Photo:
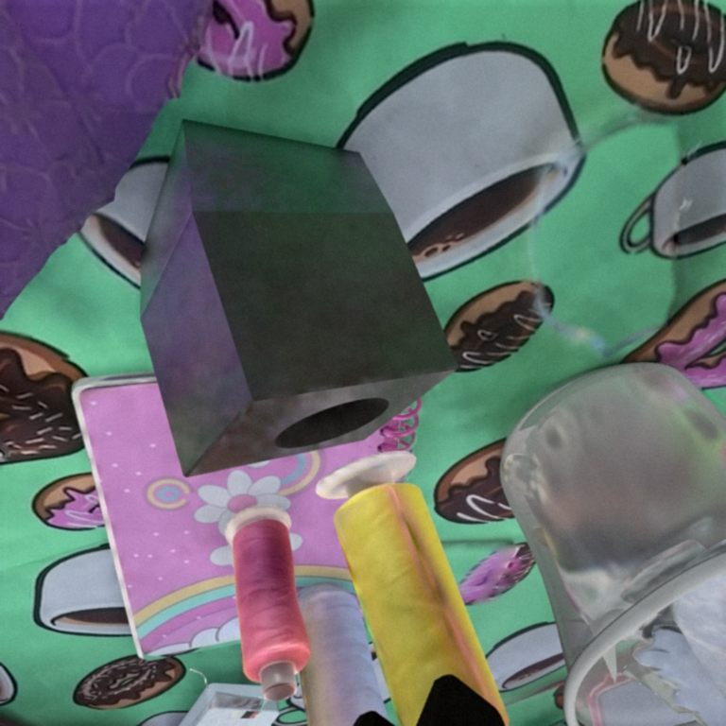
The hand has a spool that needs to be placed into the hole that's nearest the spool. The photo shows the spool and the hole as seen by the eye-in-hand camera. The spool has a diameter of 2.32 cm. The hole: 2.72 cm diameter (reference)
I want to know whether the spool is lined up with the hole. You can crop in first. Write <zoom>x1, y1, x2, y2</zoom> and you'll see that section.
<zoom>180, 320, 570, 710</zoom>
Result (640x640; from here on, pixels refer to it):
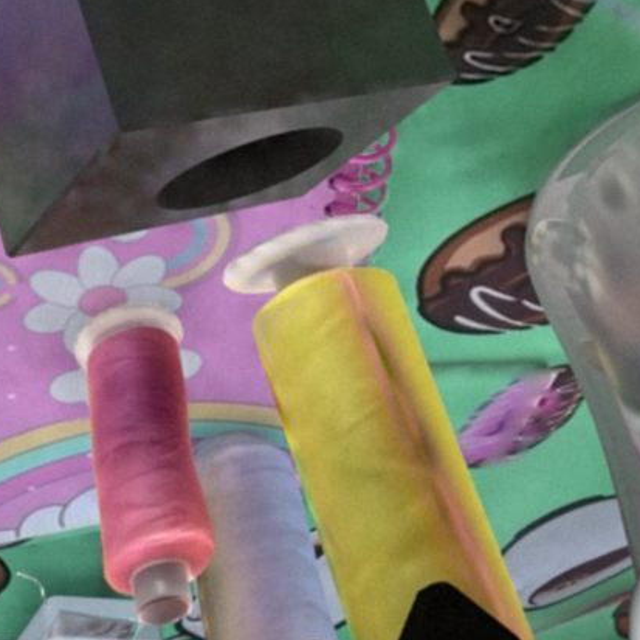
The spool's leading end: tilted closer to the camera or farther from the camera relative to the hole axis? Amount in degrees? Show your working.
If it were straight, the spool would be seen about 80° from end-on
It's seen about 73° from end-on
Its back end leans 80 - 73 = 7° closer to the camera, so its leading end points farther from the camera
=> 7 degrees farther
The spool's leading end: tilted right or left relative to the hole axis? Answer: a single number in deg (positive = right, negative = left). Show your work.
Leading end at (304, 250)
30 mm back along its center line: (383, 474)
If it were straight, that would be at (385, 475)
The difference has a component of 1.6 px left
At about 8.11 px/mm, that's 1.6 / 8.11 = 0.2 mm
Its back end leans asin(0.2 / 30) = 0° that way
=> 0
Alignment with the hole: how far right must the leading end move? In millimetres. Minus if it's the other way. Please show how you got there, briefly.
Leading end at (304, 250), hole at (250, 170)
Gap along the axis ≈ 12.7 mm
Pushed straight in, it lands at (272, 162)
Its miss has a component of 23.6 px right
Scale that way ≈ 7.37 px/mm
Offset = 23.6 / 7.37 = 3.2 mm
=> -3.2
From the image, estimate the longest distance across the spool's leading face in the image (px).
173
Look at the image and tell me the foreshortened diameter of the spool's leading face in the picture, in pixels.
52
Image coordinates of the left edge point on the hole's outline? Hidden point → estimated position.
(155, 204)
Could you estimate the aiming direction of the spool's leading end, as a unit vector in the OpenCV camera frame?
[-0.32, -0.84, 0.43]
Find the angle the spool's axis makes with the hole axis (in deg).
7
